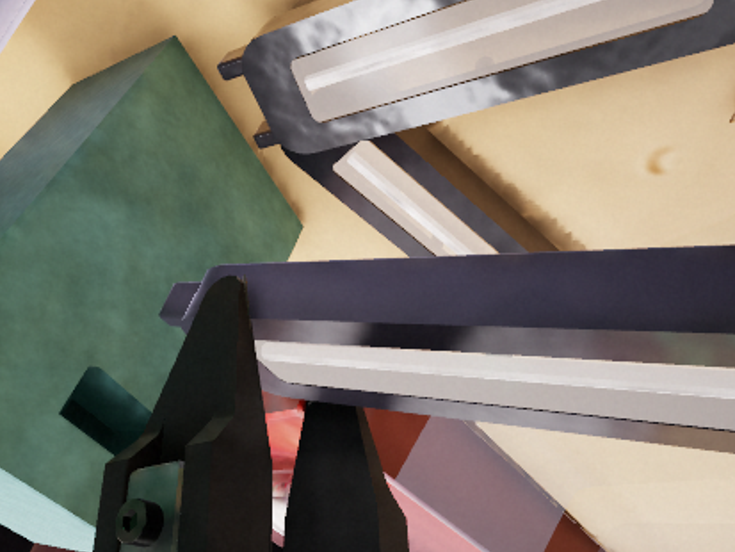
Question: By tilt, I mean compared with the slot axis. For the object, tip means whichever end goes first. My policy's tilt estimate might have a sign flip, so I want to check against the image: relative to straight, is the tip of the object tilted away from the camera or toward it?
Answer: The tip is tilted away from the camera.

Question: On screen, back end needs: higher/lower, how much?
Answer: Higher, 6°

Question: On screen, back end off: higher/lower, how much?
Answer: Lower, 6°

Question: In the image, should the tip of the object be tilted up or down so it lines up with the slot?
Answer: down

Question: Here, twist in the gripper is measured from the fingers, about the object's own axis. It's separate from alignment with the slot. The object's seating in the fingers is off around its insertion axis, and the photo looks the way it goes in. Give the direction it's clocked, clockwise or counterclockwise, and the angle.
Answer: clockwise, 8°

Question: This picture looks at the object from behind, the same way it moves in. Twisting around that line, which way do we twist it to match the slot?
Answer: Clockwise.

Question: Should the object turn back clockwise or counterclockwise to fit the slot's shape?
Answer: clockwise

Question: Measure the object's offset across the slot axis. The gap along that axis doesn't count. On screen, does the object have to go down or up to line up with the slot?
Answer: Down

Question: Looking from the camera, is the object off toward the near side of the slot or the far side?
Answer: Near side

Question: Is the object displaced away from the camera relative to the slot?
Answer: No
